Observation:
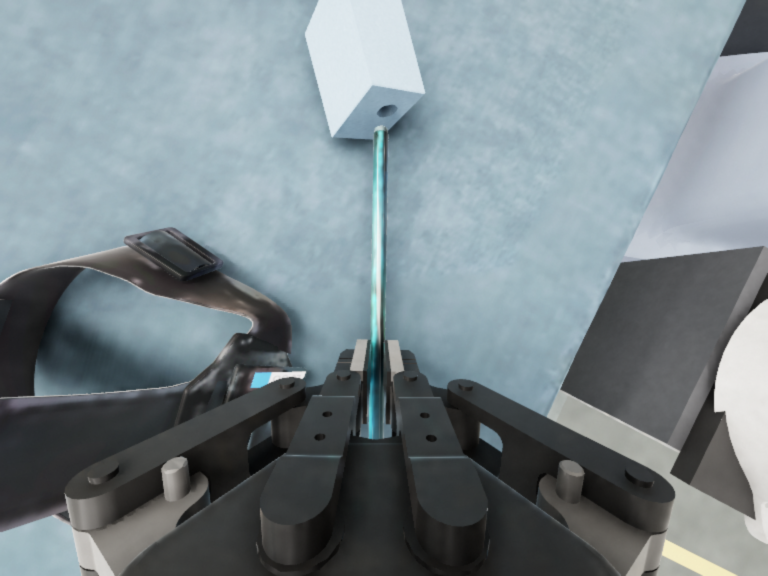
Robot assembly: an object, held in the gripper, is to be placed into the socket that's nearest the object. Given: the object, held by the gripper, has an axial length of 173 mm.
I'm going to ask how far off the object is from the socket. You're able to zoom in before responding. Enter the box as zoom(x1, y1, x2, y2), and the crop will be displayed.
zoom(340, 90, 440, 190)
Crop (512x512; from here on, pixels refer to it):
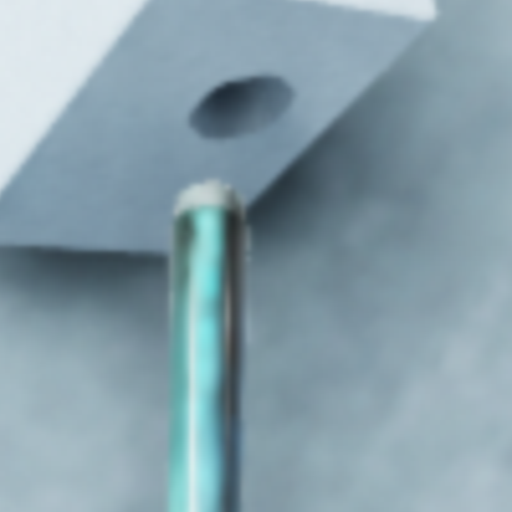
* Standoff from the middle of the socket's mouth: 8.5 mm
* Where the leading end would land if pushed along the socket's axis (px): (188, 110)
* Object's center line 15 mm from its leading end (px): (208, 348)
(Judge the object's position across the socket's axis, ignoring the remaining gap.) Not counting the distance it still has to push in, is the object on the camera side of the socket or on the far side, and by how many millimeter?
On the camera side, 2.8 mm.
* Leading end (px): (210, 194)
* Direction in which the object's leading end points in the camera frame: [0.02, -1.00, 0.01]
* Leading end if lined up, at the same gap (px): (263, 191)
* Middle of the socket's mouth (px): (241, 108)
